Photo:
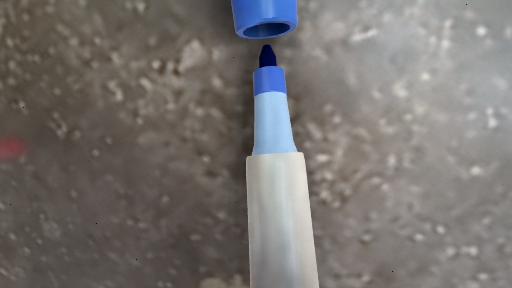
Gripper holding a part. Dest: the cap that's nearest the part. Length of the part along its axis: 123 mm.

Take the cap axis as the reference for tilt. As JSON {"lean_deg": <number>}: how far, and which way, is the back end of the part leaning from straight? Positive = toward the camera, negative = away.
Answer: {"lean_deg": 16}
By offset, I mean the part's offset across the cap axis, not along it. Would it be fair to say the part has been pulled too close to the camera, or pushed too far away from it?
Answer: pushed
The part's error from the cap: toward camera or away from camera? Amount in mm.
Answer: Away from camera, 1.8 mm.
